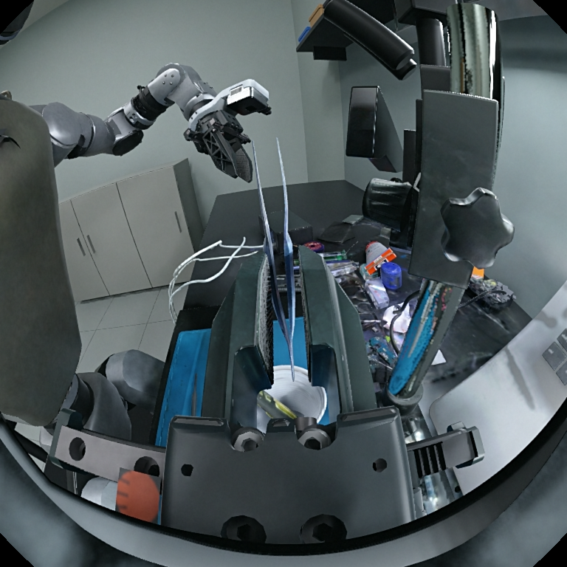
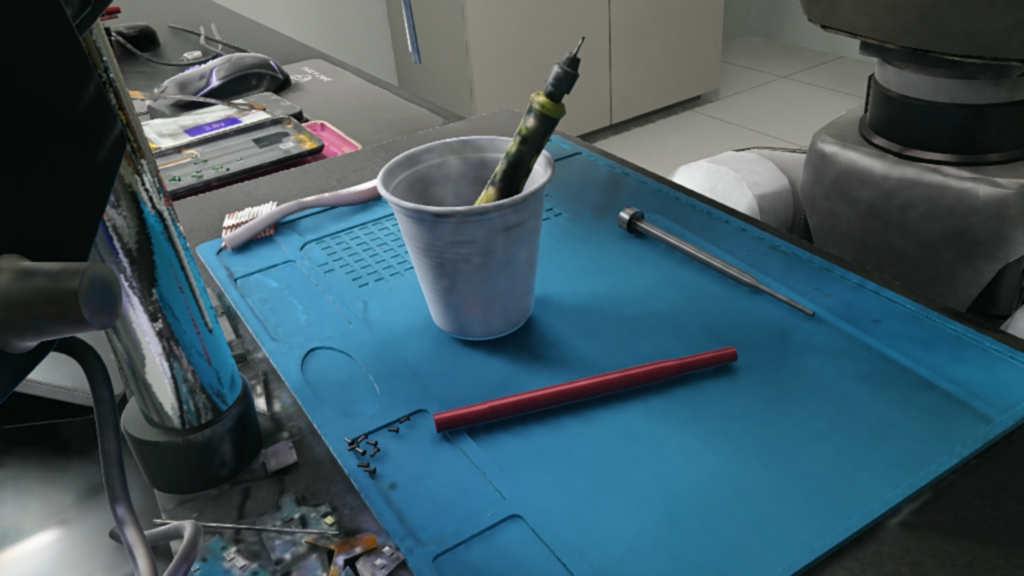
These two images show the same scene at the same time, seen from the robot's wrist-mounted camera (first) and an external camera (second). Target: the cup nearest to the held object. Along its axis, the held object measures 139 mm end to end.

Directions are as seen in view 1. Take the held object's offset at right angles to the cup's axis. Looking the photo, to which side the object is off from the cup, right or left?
Right

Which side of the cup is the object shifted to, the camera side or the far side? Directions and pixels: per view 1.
The camera side, 9.4 mm.

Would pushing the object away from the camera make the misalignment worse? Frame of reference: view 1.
No

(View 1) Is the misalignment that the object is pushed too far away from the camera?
No

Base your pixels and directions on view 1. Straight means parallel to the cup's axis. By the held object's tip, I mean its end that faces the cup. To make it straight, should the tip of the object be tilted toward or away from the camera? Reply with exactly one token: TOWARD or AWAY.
TOWARD

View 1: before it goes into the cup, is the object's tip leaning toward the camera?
no
